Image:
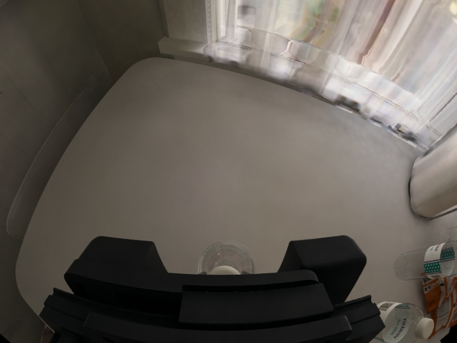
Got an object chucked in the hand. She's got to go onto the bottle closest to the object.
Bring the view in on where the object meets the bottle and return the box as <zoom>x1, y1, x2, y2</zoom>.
<zoom>180, 210, 280, 310</zoom>
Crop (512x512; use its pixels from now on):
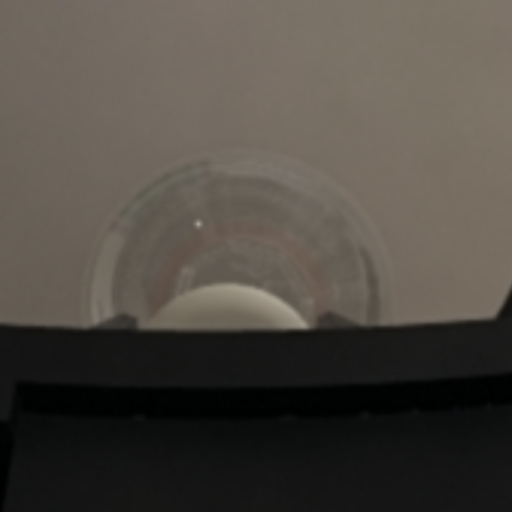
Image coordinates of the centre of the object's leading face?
(226, 374)
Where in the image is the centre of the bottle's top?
(241, 311)
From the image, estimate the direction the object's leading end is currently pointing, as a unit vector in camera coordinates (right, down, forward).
[-0.02, 0.44, 0.90]
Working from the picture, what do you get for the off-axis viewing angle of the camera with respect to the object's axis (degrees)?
5 deg
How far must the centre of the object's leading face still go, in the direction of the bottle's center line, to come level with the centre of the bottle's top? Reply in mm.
Unclear when looking along the axis: about 0 to 11 mm. A side view would help.
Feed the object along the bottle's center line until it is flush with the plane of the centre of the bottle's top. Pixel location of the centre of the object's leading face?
(227, 369)
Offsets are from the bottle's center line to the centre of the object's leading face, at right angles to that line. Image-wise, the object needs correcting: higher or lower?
Higher
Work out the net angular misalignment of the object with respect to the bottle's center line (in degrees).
1 deg
